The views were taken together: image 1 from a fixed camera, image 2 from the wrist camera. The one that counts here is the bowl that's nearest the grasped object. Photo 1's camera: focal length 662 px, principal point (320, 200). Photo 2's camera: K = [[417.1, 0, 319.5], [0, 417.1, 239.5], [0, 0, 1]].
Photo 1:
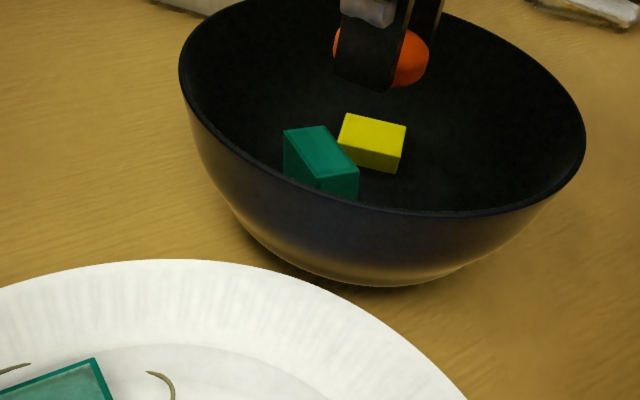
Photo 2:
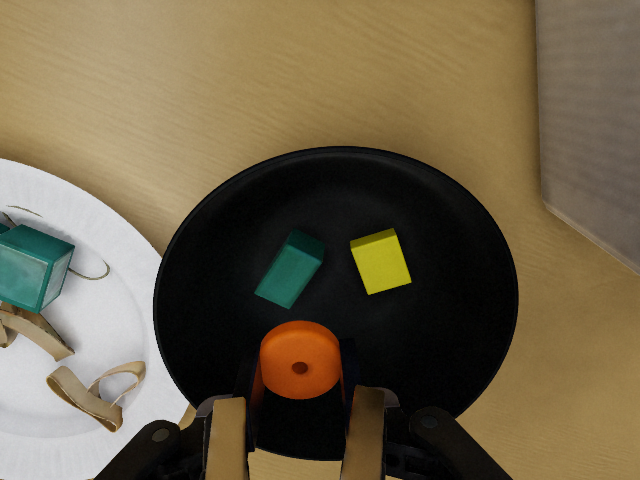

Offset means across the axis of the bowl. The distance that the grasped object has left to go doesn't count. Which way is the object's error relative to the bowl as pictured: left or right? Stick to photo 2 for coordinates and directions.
Left
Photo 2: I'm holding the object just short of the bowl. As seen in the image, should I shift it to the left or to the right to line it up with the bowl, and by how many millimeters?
To the right, 18 mm
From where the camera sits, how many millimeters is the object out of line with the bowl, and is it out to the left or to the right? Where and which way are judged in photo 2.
18 mm, to the left
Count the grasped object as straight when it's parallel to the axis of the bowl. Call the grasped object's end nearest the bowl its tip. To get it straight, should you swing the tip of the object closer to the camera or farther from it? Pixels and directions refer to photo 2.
farther
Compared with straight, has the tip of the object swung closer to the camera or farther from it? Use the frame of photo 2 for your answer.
closer
